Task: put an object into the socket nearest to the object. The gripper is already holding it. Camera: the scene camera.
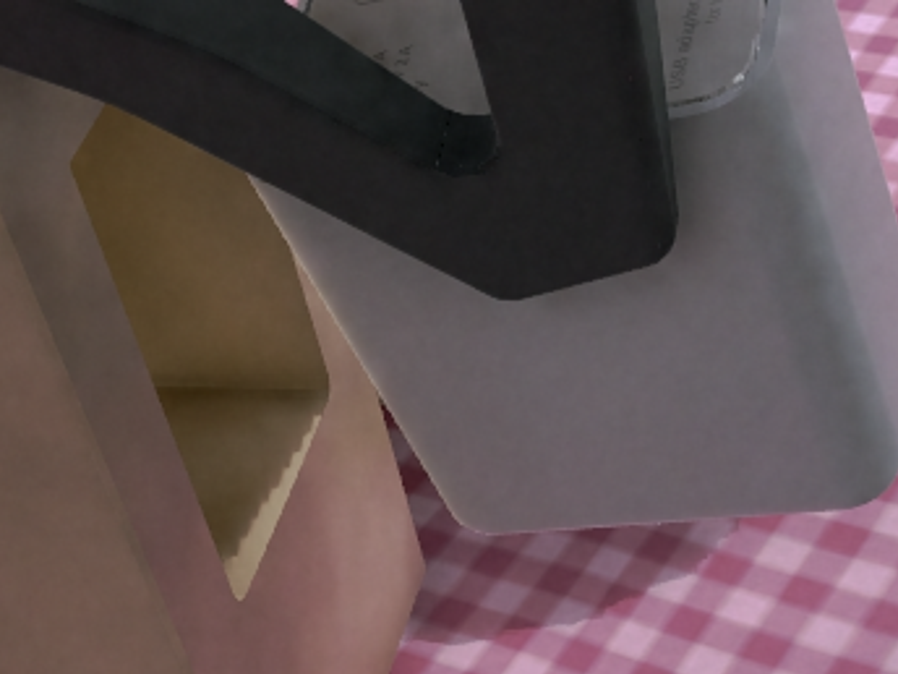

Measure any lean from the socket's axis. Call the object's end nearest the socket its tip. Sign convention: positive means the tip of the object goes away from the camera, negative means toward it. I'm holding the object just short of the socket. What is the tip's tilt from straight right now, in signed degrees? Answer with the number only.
6
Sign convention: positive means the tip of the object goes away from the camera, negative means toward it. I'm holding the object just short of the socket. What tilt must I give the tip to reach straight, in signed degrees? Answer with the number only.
-6
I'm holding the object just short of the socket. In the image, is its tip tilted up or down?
Down
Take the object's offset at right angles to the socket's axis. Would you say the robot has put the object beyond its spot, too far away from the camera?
Yes
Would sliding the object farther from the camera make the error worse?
Yes
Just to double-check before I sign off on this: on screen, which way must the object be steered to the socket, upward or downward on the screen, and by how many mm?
Downward, 2.0 mm
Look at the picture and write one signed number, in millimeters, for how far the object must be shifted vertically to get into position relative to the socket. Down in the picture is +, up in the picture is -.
+2.0 mm
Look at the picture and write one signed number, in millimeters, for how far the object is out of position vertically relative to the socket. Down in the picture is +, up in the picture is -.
-2.0 mm
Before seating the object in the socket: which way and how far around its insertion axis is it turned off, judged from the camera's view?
counterclockwise 8°
